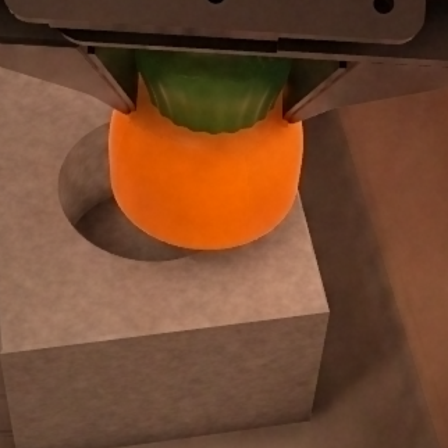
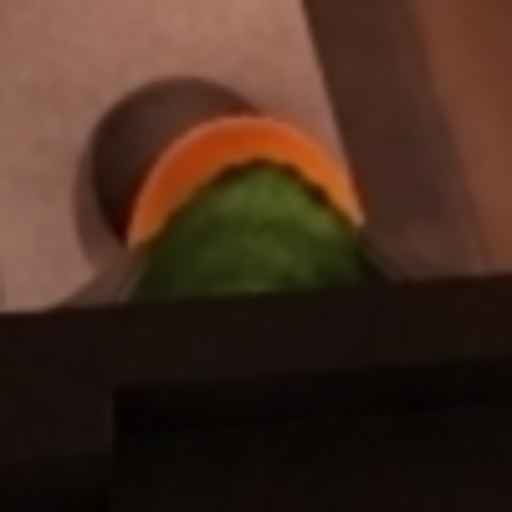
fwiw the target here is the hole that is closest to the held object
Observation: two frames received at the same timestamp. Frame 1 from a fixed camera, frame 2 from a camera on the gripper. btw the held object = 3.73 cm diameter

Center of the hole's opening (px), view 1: (151, 185)
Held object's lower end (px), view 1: (204, 181)
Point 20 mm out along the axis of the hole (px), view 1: (151, 121)
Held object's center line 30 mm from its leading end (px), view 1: (209, 67)
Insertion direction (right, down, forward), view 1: [-0.05, 0.57, 0.82]
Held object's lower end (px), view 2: (245, 240)
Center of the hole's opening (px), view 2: (182, 197)
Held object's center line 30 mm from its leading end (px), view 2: (248, 283)
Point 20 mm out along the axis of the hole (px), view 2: (177, 231)
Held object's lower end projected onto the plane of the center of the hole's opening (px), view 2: (244, 225)
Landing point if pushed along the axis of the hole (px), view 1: (203, 206)
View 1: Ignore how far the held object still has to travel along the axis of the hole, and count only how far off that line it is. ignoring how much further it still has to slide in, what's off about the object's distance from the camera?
it's too close
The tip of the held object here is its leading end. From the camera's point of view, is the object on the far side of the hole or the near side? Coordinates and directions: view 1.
The near side
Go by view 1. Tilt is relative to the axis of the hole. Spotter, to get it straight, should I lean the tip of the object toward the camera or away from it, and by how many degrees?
Away from the camera, 5.4°
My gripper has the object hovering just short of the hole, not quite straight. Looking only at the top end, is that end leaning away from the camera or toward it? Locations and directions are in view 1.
Away from the camera.
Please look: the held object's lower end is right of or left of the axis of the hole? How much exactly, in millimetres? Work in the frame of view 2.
Right, 10.9 mm
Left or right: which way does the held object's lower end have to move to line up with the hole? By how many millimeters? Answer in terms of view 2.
Left, 10.9 mm
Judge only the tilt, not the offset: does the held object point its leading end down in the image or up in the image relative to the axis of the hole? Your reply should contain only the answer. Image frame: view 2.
Down
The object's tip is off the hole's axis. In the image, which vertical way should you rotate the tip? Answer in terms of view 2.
Up
